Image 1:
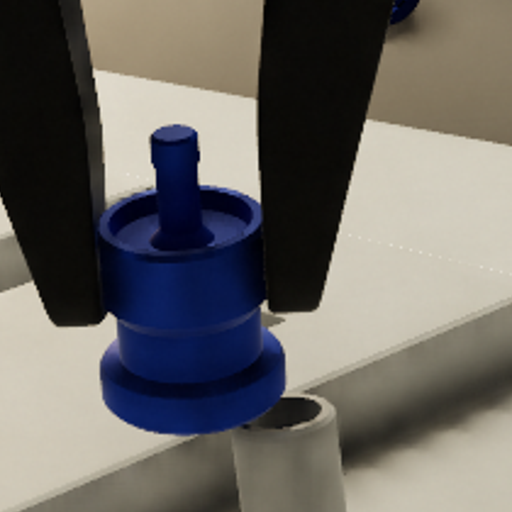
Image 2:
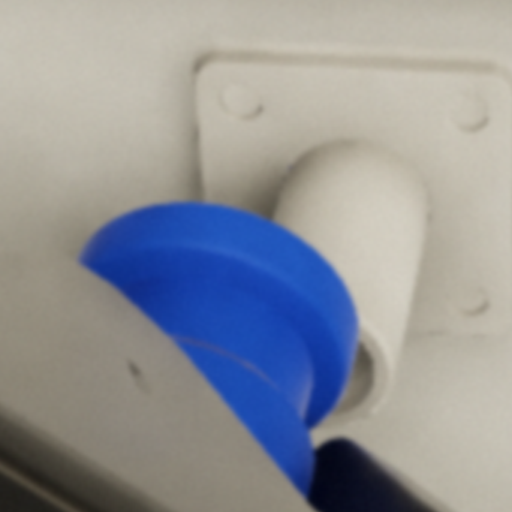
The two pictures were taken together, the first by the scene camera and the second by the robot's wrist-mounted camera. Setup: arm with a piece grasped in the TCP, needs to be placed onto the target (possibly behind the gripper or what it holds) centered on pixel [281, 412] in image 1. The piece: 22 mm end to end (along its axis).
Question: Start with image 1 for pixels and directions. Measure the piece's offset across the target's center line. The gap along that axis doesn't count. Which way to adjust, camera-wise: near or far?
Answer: Near.
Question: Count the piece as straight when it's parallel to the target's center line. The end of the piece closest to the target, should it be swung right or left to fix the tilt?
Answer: It should be swung right.
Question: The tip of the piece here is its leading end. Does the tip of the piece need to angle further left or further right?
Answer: Further right
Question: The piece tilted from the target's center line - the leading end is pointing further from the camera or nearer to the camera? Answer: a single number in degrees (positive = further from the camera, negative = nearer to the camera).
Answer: 8
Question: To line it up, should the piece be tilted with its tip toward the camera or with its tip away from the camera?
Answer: Tilt it 8° with its tip toward the camera.
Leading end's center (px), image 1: (194, 391)
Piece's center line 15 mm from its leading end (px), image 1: (180, 218)
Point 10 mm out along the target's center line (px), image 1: (266, 292)
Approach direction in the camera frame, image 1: [0.15, 0.93, 0.34]
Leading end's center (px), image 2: (215, 305)
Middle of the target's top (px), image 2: (313, 368)
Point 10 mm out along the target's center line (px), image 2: (281, 496)
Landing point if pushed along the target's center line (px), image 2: (223, 281)
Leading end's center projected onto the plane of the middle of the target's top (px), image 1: (197, 415)
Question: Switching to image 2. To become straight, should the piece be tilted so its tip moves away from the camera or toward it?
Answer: It should be tilted so its tip moves away from the camera.
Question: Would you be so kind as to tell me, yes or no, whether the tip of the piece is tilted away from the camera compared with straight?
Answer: No
